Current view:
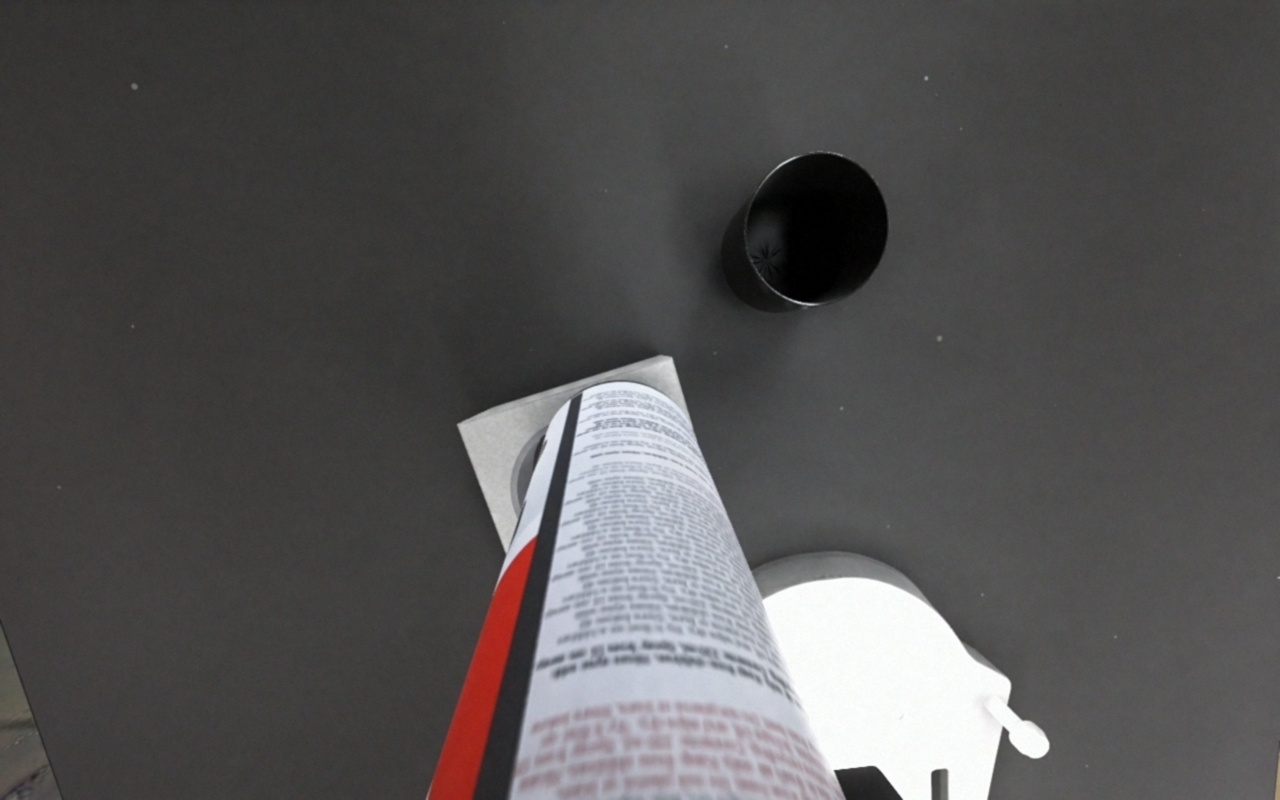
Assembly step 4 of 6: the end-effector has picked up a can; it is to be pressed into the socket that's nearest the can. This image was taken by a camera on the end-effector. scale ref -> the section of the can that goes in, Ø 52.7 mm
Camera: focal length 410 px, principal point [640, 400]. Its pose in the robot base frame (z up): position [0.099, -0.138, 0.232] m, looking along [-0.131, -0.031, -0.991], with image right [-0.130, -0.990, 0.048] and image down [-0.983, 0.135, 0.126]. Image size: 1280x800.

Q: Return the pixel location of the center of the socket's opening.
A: [586, 489]
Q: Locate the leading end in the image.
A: [619, 447]
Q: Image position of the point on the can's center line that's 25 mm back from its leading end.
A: [621, 486]
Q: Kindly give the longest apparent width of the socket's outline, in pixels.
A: 138
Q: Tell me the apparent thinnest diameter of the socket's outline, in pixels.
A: 131
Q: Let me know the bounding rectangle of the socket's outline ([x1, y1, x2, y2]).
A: [517, 421, 654, 553]
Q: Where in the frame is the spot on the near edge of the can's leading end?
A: [631, 380]
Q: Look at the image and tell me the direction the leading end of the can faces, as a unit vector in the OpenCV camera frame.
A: [-0.06, -0.37, 0.93]
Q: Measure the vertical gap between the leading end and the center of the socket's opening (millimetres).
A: 10.5
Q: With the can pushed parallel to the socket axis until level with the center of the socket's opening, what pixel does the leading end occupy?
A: [619, 440]
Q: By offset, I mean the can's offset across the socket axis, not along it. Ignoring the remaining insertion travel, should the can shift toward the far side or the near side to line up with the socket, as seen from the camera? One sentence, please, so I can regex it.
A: It should shift toward the far side.
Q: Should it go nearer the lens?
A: No
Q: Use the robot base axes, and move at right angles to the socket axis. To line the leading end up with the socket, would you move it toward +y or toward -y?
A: +y
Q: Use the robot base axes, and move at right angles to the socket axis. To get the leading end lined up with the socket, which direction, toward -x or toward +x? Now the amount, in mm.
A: 17.4 mm -x
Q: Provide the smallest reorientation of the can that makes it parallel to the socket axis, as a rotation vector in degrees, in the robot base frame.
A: [1, 15, 0]
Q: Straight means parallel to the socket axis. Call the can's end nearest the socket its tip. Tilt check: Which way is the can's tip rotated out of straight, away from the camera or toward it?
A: The tip is rotated 14° toward the camera.
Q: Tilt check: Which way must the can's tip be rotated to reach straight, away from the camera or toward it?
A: The tip must be rotated 14° away from the camera.
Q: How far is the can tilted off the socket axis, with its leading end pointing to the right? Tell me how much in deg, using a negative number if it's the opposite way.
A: -3
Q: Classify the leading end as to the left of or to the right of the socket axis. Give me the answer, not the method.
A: right
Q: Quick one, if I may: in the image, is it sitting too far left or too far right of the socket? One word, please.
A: right
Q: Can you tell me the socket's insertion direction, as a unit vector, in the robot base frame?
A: [0.00, 0.00, -1.00]
